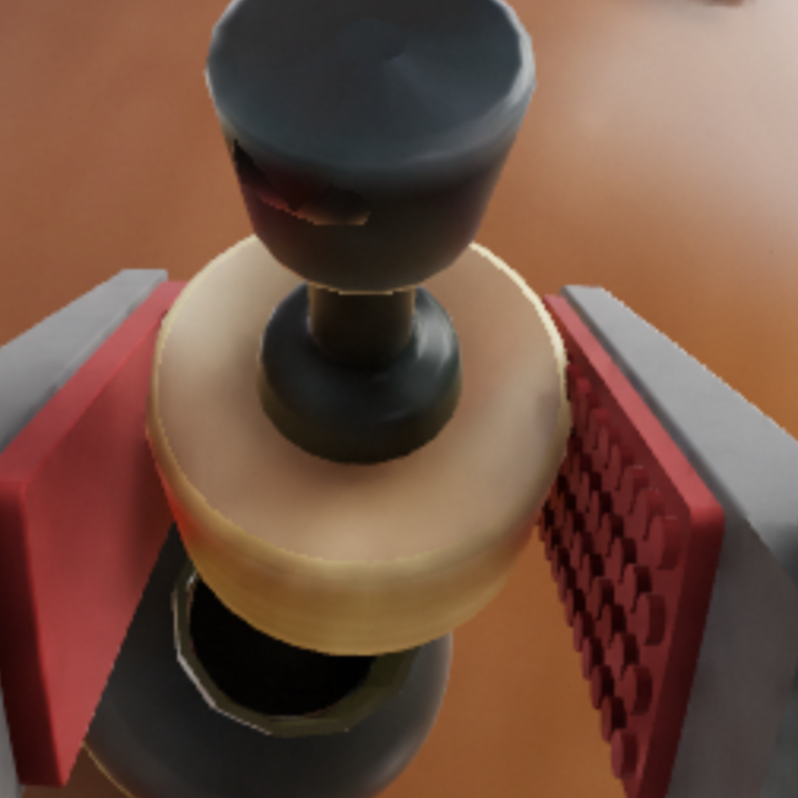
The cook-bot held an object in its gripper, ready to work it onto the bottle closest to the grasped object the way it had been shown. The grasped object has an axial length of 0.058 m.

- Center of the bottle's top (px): (301, 610)
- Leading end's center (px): (355, 485)
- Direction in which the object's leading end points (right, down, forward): [-0.05, 0.44, 0.90]
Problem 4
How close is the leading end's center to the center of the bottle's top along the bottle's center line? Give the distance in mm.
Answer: Unclear when looking along the axis: probably 21 to 35 mm. A look from the side would help.
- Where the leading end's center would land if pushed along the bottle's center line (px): (321, 523)
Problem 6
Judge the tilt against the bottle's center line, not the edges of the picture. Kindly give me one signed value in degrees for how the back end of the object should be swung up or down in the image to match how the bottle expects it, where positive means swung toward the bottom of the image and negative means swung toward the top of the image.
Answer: +14°
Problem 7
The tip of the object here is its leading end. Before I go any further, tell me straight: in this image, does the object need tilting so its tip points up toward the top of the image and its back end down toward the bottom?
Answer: Yes
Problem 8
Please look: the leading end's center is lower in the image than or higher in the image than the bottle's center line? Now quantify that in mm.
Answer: 11.0 mm higher
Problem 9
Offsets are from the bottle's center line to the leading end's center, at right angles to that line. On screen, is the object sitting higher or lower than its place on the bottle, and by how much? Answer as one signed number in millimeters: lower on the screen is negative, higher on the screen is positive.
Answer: +11.0 mm
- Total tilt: 17°
